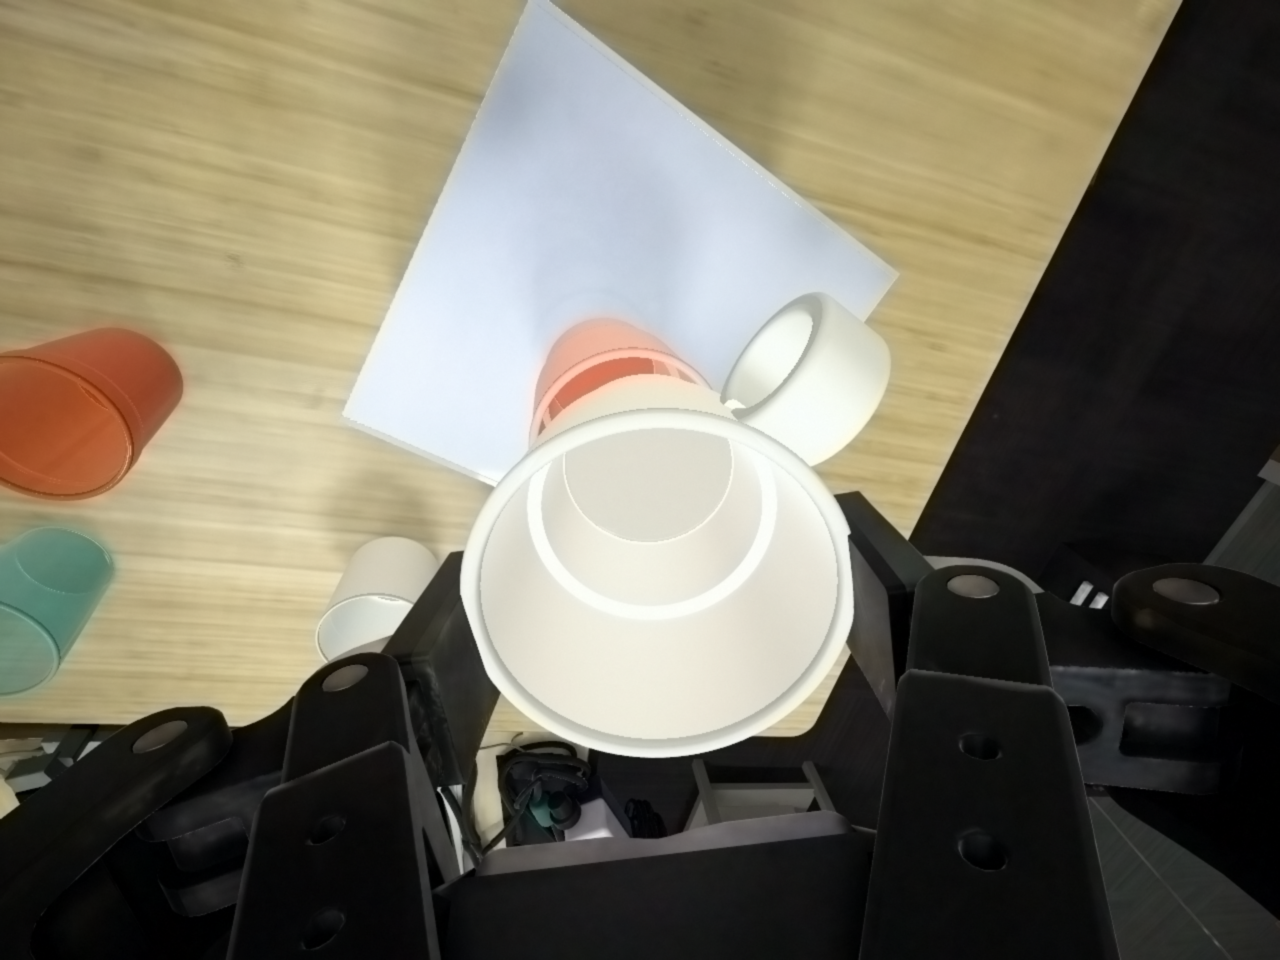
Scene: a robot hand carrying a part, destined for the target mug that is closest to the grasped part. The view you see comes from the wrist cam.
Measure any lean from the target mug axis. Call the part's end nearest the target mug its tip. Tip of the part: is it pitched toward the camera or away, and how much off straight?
Away, 11°

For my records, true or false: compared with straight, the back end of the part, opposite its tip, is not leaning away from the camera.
True

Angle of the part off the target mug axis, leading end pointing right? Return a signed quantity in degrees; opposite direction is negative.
6

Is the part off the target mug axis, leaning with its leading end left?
no

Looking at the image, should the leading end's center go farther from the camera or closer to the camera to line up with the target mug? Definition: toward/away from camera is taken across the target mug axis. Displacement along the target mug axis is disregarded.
farther

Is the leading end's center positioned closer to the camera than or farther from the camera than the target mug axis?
closer

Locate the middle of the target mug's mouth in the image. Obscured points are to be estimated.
(629, 445)

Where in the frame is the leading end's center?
(648, 464)

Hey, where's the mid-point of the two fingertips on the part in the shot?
(660, 556)

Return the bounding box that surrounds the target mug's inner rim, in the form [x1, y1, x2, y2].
[537, 357, 716, 522]

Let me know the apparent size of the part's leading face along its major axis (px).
184

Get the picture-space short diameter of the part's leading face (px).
172

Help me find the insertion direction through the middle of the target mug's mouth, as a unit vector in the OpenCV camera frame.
[-0.18, -0.48, 0.86]

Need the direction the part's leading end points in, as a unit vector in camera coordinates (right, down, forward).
[-0.02, -0.36, 0.93]

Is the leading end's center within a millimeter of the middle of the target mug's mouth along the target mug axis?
no

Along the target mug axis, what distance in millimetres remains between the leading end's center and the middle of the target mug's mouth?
37.1 mm

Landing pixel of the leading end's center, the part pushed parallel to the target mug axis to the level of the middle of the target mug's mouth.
(625, 408)

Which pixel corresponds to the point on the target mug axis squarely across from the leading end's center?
(652, 506)

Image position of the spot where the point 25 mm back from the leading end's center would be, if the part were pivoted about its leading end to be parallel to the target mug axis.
(669, 516)
